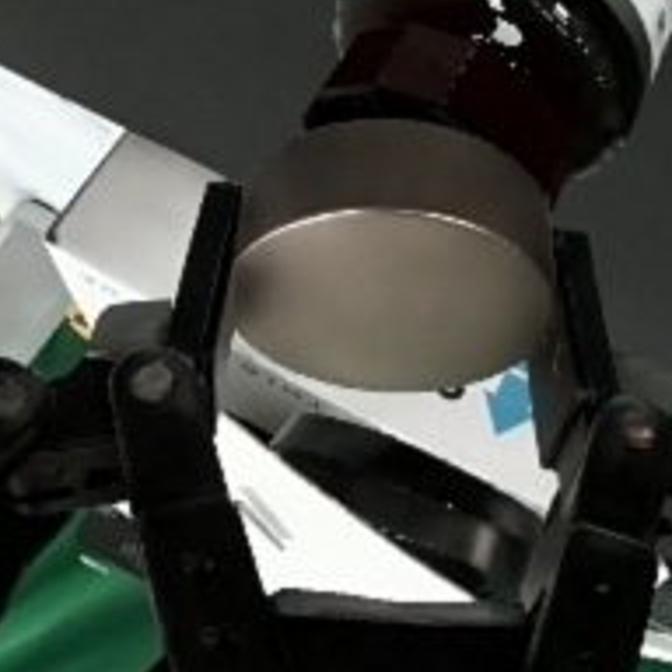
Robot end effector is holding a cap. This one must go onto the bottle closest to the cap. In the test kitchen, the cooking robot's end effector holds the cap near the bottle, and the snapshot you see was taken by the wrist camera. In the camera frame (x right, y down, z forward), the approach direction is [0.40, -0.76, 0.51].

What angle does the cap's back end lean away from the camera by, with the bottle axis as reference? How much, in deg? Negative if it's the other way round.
-15

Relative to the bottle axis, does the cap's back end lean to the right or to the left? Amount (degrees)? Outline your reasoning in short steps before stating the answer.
Leading end at [393, 228]
10 mm back along its center line: [390, 276]
If it were straight, that would be at [367, 275]
The difference has a component of 20.2 px to the right
At about 5.98 px/mm, that's 20.2 / 5.98 = 3.4 mm
Its back end leans asin(3.4 / 10) = 20° that way, so its leading end points to the left
Final answer: right, 20 deg

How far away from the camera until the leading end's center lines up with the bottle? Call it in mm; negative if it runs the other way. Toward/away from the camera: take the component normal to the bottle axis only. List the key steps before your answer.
Leading end at [393, 228], bottle at [419, 177]
Gap along the axis ≈ 11.9 mm
Pushed straight on, it lands at [422, 176]
Its miss has a component of 2.5 px nearer to the camera
Scale that way ≈ 2.69 px/mm
Offset = 2.5 / 2.69 = 0.9 mm
Final answer: +0.9

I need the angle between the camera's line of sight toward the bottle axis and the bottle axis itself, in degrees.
61 deg

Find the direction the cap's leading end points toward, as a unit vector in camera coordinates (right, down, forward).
[-0.01, -0.75, 0.66]
